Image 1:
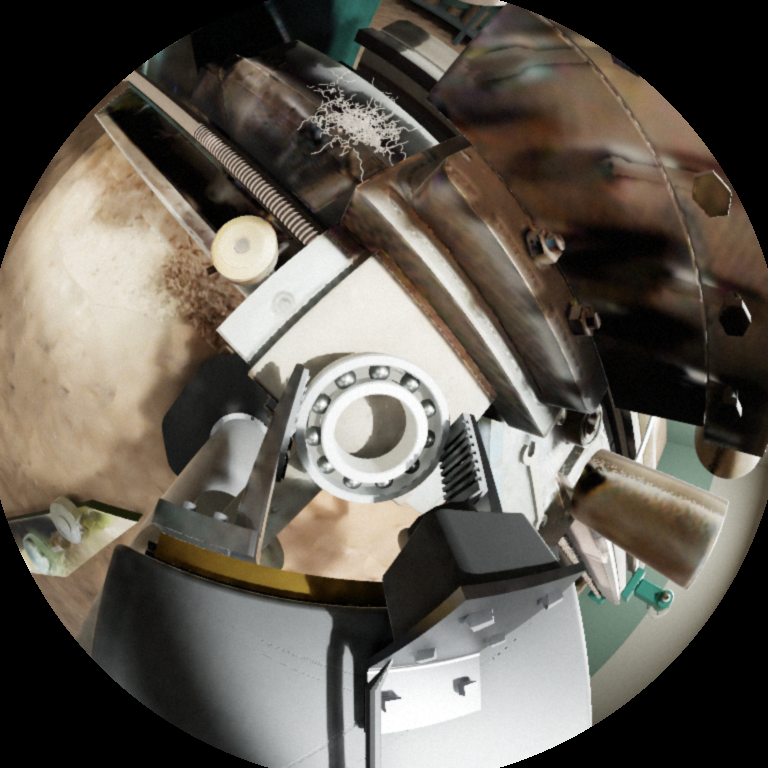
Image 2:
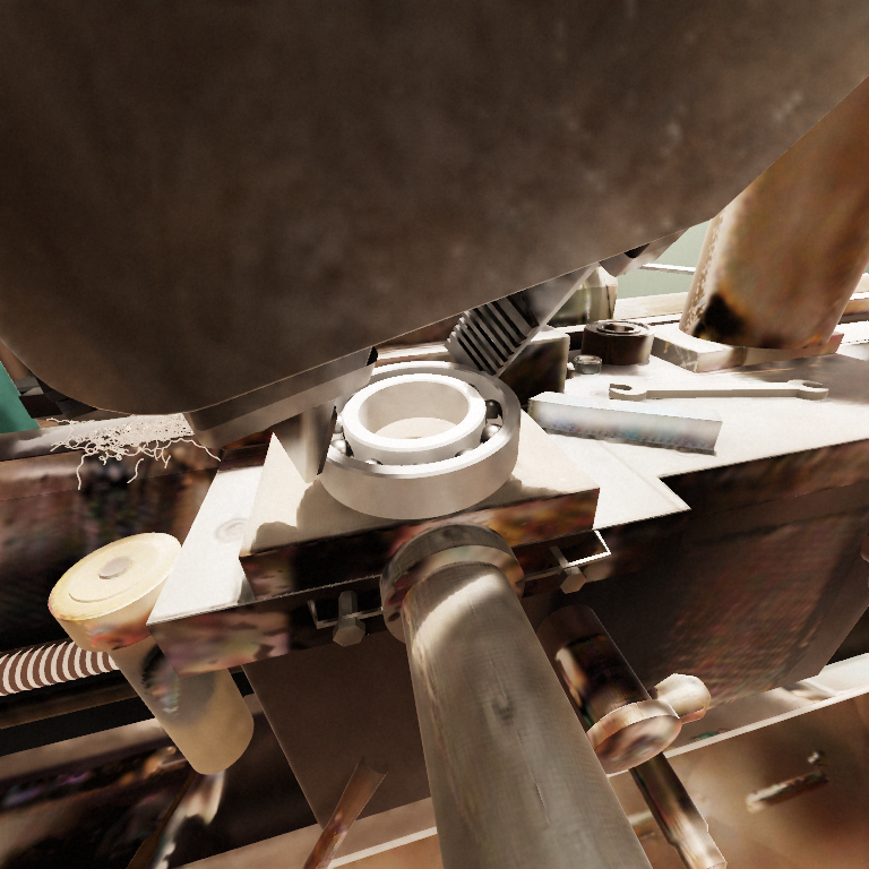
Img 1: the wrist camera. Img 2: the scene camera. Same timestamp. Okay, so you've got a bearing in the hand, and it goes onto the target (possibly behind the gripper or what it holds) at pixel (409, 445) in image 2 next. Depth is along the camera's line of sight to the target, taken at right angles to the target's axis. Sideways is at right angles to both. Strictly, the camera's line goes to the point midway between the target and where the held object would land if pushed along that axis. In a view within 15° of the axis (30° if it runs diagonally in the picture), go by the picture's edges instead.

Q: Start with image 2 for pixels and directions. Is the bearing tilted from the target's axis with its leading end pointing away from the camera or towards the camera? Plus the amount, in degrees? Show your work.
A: If it were straight, the bearing would be seen about 59° from end-on
It's seen about 53° from end-on
Its tail end leans 59 - 53 = 6° towards the camera, so its leading end points away from the camera
Answer: away, 6°

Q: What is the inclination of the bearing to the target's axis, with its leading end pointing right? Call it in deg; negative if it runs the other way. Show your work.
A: Leading end at (417, 446)
10 mm back along its center line: (415, 423)
If it were straight, that would be at (415, 421)
The difference has a component of 0.5 px left
At about 2.92 px/mm, that's 0.5 / 2.92 = 0.2 mm
Its tail end leans asin(0.2 / 10) = 1° that way, so its leading end points right
Answer: 1

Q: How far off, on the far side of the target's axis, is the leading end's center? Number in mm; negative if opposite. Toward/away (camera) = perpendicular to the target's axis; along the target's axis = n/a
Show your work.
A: Image 2: leading end at (417, 446), target at (409, 445)
Image 1: leading end at (369, 424), target at (392, 386)
Let g be the gap along the axis, d the offset away from image 2's camera, and s the offset to the right in image 2
s ≈ 3.2 mm
In image 2 it looks -0.7 mm out along the axis: 0.86 g + 0.5 d - 0.01 s = -0.7
In image 1 it looks 20.8 mm across the axis (down is positive): -0.84 d + 0.54 s = 20.8
Solving: g = 12.4 mm, d = -22.7 mm
Answer: -22.7
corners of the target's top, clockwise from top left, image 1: (245, 373), (381, 247), (498, 396), (400, 508)
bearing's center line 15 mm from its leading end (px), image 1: (375, 434)
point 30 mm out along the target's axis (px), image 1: (416, 395)
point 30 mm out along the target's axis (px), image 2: (402, 378)
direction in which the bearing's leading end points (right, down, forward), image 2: [0.06, 0.81, 0.58]
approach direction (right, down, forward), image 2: [0.05, 0.87, 0.48]
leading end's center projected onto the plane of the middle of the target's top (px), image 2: (419, 475)
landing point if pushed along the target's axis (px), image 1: (363, 418)

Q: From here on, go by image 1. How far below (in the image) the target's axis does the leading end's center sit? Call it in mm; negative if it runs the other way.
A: 22.3

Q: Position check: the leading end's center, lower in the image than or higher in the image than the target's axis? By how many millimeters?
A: lower, 22.3 mm
